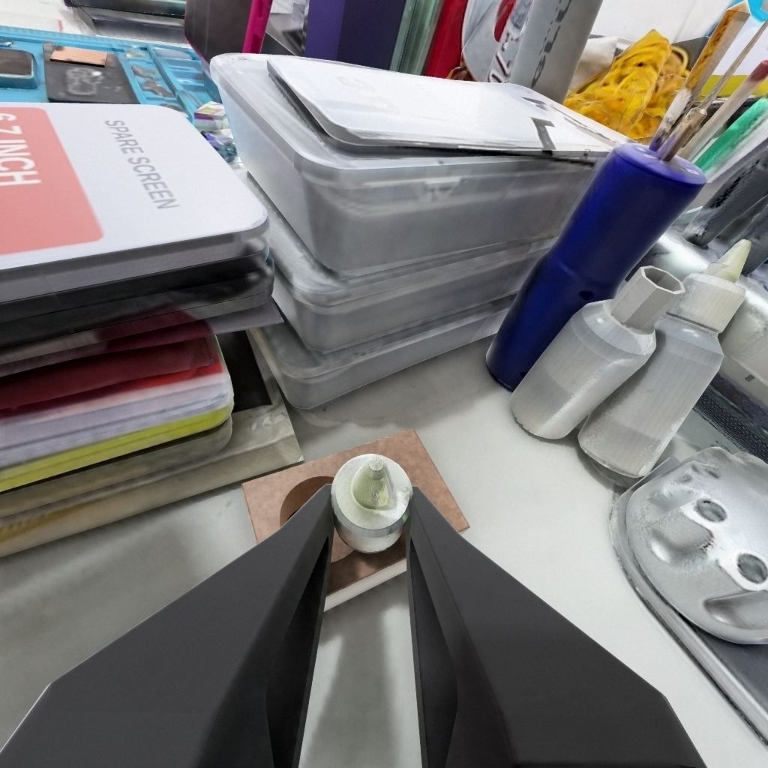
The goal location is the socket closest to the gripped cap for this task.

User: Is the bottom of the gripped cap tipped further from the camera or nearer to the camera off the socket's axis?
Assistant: Further

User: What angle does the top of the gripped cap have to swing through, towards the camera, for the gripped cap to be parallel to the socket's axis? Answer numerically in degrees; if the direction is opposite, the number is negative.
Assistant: -5

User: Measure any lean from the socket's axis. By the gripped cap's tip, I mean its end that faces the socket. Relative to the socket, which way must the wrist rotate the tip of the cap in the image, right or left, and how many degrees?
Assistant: Left, 7 degrees

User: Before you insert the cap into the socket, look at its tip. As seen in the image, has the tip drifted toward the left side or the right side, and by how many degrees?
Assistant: The right side, 7 degrees

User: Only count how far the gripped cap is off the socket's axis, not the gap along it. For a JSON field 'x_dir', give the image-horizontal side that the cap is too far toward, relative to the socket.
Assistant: right

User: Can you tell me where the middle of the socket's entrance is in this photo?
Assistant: (323, 516)

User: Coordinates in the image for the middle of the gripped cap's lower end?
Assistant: (368, 514)

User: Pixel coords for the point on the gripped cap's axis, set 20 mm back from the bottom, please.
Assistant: (370, 491)

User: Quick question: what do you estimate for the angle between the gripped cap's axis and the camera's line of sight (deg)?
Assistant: 17°

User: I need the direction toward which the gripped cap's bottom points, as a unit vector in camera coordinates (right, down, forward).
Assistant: [-0.06, 0.59, 0.80]

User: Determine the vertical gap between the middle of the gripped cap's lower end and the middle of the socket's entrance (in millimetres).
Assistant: 7.3 mm

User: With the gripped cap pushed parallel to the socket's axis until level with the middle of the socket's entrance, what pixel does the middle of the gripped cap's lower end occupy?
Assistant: (365, 522)

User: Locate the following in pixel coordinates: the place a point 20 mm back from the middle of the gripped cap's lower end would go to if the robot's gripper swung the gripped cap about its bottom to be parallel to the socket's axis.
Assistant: (381, 488)

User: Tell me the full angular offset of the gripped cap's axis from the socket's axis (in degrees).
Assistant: 9°
